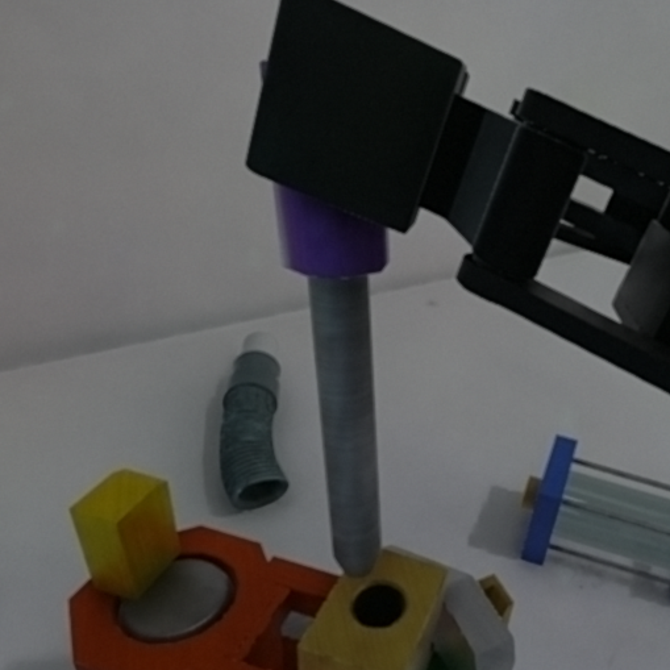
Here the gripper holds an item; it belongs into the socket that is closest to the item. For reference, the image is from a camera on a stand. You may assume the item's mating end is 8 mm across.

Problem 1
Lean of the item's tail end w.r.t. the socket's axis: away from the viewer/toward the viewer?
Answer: Away
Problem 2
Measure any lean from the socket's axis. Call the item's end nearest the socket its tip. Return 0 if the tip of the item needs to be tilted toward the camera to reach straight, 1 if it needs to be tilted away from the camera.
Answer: 1
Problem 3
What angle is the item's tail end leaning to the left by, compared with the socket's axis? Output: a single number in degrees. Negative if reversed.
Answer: 5
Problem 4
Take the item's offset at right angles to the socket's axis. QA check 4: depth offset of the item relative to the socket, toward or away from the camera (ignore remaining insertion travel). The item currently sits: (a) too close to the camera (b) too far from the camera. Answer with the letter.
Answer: b
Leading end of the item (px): (358, 568)
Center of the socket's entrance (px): (380, 603)
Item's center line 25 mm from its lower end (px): (350, 441)
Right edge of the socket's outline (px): (405, 603)
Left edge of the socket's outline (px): (353, 604)
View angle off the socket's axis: 36°
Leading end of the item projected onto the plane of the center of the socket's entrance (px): (357, 596)
